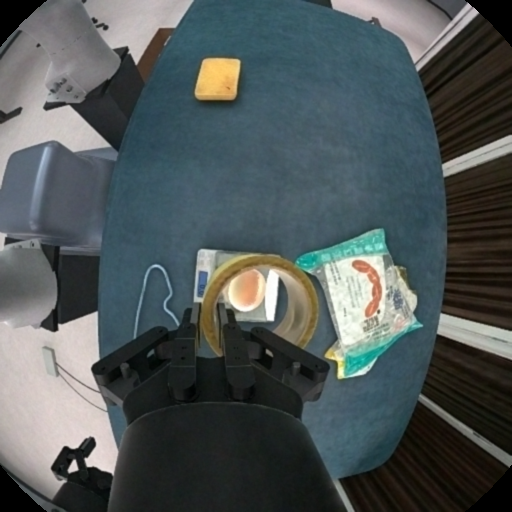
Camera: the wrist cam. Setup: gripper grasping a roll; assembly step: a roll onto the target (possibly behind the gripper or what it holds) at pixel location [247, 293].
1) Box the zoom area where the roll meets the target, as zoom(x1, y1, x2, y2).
zoom(170, 200, 330, 360)
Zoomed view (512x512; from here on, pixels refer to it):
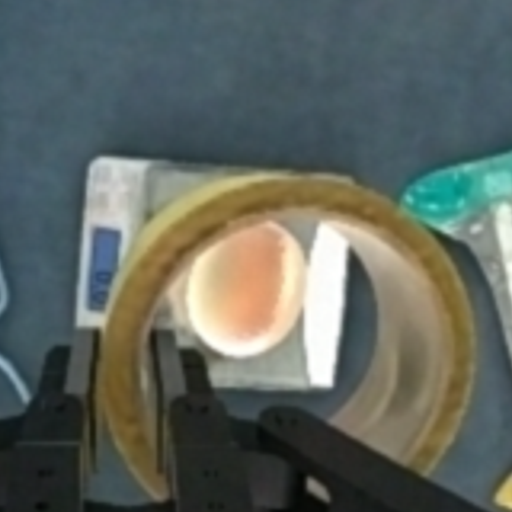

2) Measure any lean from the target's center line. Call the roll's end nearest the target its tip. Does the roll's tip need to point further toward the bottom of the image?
Yes

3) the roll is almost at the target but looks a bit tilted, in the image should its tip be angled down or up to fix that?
its tip should be angled down.

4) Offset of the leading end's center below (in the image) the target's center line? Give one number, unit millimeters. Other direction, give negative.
+3.3

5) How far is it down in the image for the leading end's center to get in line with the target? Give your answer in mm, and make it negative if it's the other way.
-3.3

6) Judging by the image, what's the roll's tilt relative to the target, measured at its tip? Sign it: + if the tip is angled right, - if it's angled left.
-7°

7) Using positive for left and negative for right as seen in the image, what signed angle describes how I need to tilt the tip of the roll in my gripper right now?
-7°

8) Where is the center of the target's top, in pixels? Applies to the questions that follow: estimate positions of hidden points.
(249, 298)

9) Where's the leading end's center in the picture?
(261, 330)

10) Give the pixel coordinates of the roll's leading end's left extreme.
(104, 334)

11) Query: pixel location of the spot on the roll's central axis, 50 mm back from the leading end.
(297, 371)

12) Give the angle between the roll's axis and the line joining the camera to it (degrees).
17°

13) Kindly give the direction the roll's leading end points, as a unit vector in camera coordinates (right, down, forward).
[-0.21, -0.02, 0.98]

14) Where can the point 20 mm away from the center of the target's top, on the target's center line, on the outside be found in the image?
(252, 306)

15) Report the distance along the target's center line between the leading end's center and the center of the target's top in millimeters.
Can't tell exactly when looking along the axis: roughly 40 to 70 mm. A side view would settle it.

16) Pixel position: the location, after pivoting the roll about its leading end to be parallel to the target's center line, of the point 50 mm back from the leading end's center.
(275, 365)

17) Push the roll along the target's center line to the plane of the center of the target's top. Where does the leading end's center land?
(252, 306)

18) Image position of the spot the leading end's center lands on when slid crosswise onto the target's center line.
(257, 320)
